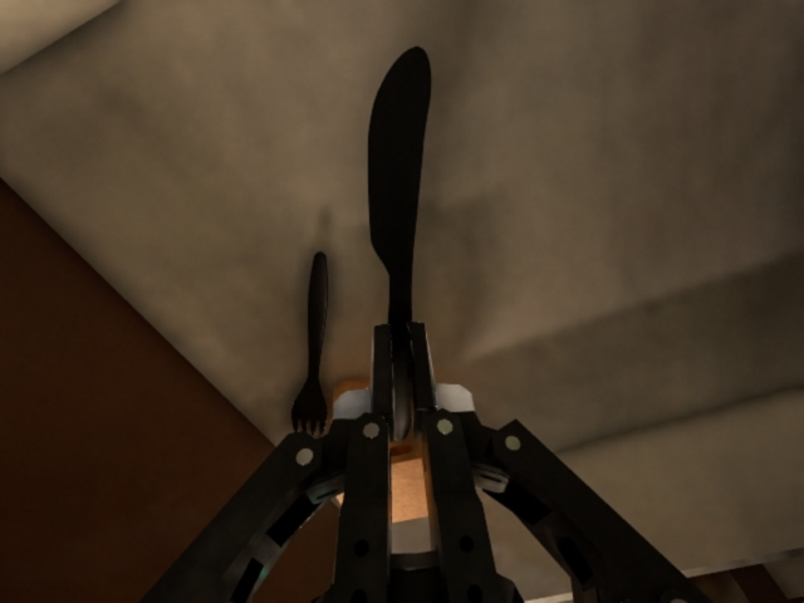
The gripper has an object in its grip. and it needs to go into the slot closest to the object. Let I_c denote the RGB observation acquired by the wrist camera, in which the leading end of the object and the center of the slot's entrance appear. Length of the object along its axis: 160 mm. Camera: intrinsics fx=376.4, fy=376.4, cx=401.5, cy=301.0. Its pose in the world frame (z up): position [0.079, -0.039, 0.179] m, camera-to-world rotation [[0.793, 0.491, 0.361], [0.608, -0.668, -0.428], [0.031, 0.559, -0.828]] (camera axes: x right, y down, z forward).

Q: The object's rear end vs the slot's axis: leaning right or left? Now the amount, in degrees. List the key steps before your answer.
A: Leading end at (399, 439)
50 mm back along its center line: (398, 364)
If it were straight, that would be at (372, 367)
The difference has a component of 25.1 px right
At about 2.4 px/mm, that's 25.1 / 2.4 = 10.5 mm
Its rear end leans asin(10.5 / 50) = 12° that way, so its leading end points left
Answer: 12° right

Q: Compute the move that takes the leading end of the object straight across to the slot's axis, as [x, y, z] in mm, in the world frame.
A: [-1.4, -1.7, 3.6]

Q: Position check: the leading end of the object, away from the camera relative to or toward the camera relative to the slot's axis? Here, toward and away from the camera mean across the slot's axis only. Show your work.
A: Leading end at (399, 439), slot at (396, 451)
Gap along the axis ≈ 3.6 mm
Pushed straight in, it lands at (400, 444)
Its miss has a component of 4.8 px away from the camera
Scale that way ≈ 1.73 px/mm
Offset = 4.8 / 1.73 = 2.8 mm
Answer: Away

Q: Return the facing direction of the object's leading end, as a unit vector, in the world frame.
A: [0.61, -0.79, 0.00]

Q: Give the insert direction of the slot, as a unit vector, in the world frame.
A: [0.77, -0.64, 0.00]

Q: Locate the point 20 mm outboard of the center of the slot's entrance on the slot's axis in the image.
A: (386, 425)

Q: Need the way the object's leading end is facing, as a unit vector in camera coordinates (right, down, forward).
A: [0.00, 0.83, 0.56]

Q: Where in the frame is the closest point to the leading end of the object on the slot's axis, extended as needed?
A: (394, 446)
